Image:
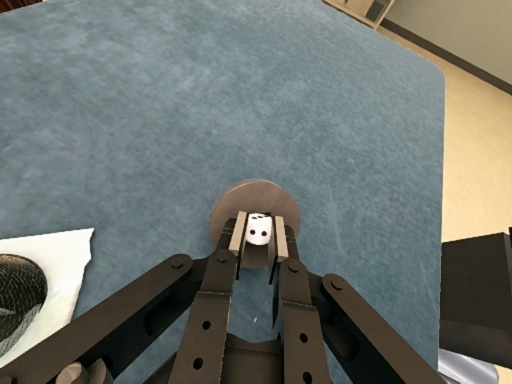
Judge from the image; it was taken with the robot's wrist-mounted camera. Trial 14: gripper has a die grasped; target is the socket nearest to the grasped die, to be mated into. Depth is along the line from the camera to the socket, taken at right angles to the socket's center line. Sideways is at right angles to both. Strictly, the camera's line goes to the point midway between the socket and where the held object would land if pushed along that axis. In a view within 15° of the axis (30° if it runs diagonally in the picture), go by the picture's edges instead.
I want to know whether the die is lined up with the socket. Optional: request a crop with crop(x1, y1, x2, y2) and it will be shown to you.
crop(210, 180, 310, 280)
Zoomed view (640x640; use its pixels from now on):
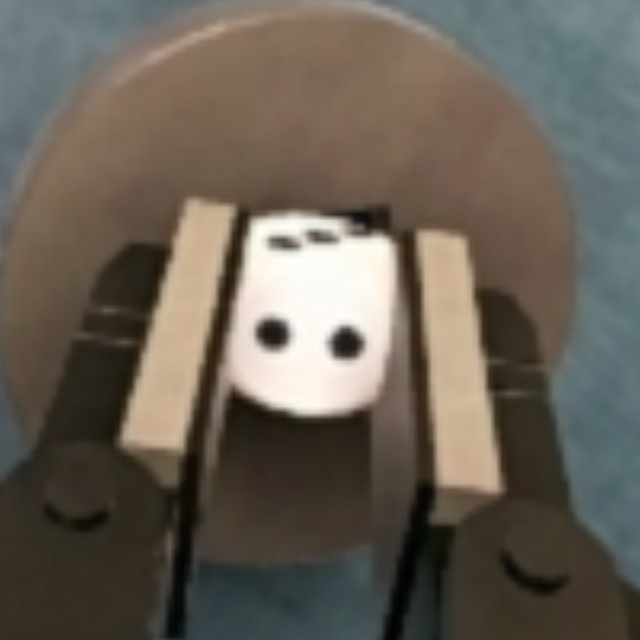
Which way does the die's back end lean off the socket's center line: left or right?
left
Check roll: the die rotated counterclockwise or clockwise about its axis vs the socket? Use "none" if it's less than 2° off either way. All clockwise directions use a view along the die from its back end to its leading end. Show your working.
Across its leading end, its midline runs from [242, 275] to [383, 294]
Matched to the socket, that would run from [241, 288] to [384, 281]
So it's rolled about 11° clockwise
=> clockwise
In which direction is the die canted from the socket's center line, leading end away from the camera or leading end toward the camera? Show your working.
Leading end at [313, 284]
10 mm back along its center line: [311, 316]
If it were straight, that would be at [333, 322]
The difference has a component of 14.9 px toward the camera
At about 8.39 px/mm, that's 14.9 / 8.39 = 1.8 mm
Its back end leans asin(1.8 / 10) = 10° that way, so its leading end points away from the camera
=> away
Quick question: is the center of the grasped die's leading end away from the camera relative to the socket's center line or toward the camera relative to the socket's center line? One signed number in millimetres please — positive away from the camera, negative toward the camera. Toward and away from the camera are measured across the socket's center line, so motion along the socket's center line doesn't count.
-3.4
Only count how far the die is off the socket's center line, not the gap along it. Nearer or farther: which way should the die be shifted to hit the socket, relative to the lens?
Farther
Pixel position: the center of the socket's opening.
[302, 305]
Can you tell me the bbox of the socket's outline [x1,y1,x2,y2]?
[201, 204, 396, 404]
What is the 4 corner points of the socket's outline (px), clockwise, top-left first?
[201, 228], [391, 204], [396, 377], [214, 404]
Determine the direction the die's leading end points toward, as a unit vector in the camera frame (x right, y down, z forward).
[0.04, -0.16, 0.99]
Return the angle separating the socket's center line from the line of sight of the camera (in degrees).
28°
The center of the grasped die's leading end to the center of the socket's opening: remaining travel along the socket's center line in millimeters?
3.5 mm
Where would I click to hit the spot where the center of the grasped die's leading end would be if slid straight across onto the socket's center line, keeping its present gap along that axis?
[308, 317]
